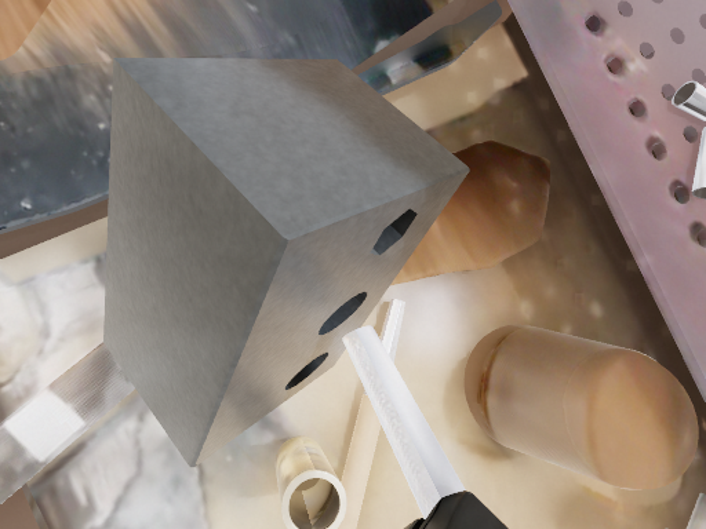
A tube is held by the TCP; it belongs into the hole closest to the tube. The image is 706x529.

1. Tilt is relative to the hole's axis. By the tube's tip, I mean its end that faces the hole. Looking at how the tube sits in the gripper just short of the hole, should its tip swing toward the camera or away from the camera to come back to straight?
Its tip should swing 8.2° toward the camera.
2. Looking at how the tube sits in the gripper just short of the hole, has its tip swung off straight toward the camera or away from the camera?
Its tip has swung 8.2° away from the camera.
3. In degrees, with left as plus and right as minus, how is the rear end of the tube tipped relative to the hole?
+15.0°
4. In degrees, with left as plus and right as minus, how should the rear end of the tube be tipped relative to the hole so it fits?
-15.0°
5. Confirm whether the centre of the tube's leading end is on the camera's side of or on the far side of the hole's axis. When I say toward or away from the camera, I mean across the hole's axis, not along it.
Camera's side
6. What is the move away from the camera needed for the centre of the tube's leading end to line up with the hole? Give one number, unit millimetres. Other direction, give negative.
2.2
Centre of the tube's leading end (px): (357,332)
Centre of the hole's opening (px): (343,313)
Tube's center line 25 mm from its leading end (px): (427,469)
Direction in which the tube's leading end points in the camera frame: [-0.43, -0.79, 0.44]
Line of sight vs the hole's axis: 76.5 degrees
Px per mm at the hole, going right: 5.3
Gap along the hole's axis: 4.8 mm
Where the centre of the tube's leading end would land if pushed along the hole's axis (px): (339,313)
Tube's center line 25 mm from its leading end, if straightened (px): (460,442)
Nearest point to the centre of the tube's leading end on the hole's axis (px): (360,331)
